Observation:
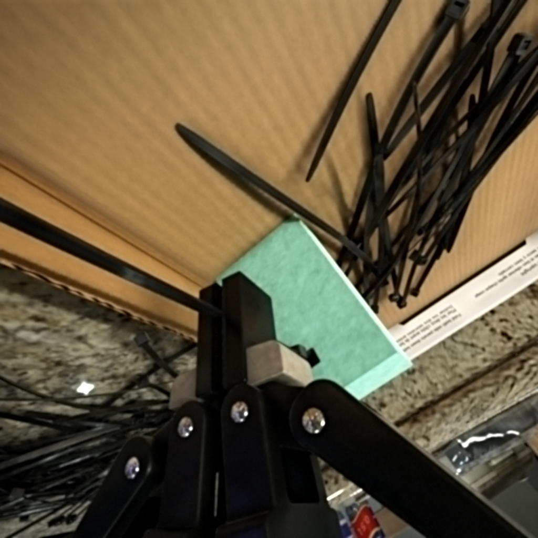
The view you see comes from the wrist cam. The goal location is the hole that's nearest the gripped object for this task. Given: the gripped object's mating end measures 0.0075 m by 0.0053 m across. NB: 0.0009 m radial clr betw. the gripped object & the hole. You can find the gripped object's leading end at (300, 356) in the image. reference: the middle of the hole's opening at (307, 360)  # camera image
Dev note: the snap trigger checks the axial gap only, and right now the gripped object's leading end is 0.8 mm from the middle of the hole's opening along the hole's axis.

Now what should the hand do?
Tilt the gripped object's tail end 3 degrees down in the image and 3 degrees towards the camera, pivoting on its leading end. Turn it 16 degrees counterclockwise, as seen from its tail end. Shift the gripped object 3.5 mm towards the camera. Then guide it straight in.
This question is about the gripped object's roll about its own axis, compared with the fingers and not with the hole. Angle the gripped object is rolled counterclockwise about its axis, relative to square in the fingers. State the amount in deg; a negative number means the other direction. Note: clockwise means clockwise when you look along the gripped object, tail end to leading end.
0
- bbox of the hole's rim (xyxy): [295, 347, 320, 373]
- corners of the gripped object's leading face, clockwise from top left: (292, 353), (307, 348), (309, 359), (294, 364)
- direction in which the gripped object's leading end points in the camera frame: [0.53, 0.44, 0.72]
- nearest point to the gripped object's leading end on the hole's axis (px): (306, 360)
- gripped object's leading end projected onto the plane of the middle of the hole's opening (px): (301, 356)
